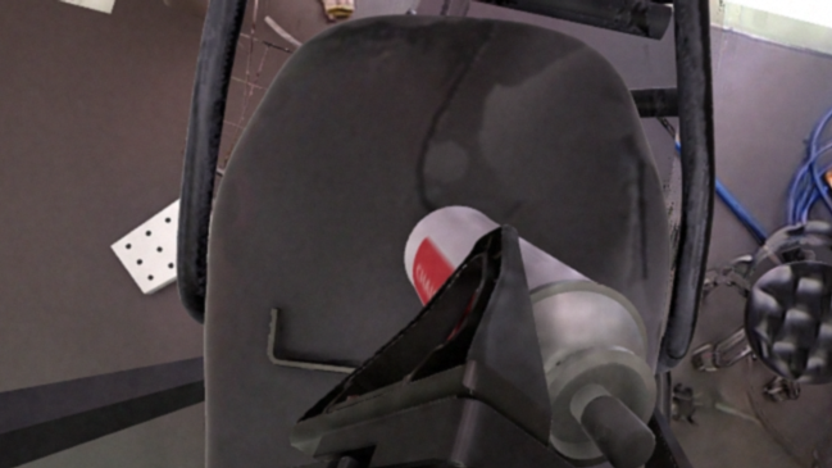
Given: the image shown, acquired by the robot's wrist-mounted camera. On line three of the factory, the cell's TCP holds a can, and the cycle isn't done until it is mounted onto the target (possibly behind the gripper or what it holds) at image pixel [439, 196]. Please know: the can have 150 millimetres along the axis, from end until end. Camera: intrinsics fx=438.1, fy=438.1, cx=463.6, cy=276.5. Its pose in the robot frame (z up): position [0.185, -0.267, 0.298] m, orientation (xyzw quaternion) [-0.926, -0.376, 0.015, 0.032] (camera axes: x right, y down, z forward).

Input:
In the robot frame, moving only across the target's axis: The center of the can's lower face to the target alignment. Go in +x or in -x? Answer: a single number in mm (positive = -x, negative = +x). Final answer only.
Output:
31
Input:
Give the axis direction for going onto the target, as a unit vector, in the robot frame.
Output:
[0.00, 0.00, -1.00]
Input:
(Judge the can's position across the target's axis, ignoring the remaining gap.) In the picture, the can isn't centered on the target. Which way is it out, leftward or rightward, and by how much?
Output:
Rightward, 9 mm
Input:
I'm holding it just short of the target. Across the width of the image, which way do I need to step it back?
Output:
To the left.
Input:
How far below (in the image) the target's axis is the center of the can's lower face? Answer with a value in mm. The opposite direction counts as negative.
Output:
36
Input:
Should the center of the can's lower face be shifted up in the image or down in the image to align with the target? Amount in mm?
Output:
Up, 36 mm
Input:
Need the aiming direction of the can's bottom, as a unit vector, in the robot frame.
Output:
[-0.46, 0.08, -0.89]
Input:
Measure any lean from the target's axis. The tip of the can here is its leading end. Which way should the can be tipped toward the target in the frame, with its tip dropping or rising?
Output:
dropping
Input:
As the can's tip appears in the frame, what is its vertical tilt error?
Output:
Tip tilted up
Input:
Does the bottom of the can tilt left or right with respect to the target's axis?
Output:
Left
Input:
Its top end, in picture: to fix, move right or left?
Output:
left
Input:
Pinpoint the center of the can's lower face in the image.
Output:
(454, 255)
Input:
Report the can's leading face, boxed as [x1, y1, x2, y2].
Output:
[404, 205, 500, 302]
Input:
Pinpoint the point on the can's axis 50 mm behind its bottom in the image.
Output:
(484, 288)
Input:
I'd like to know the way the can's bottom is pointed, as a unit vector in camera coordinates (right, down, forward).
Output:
[-0.27, -0.31, 0.91]
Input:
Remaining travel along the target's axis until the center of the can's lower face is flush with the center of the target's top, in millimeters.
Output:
Can't tell exactly when looking along the axis: roughly 5 to 31 mm. A look from the side would settle it.
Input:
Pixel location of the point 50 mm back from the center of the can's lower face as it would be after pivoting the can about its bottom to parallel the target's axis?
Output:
(450, 240)
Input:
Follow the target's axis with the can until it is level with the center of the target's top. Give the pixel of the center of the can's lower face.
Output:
(454, 259)
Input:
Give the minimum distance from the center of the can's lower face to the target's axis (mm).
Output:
37 mm
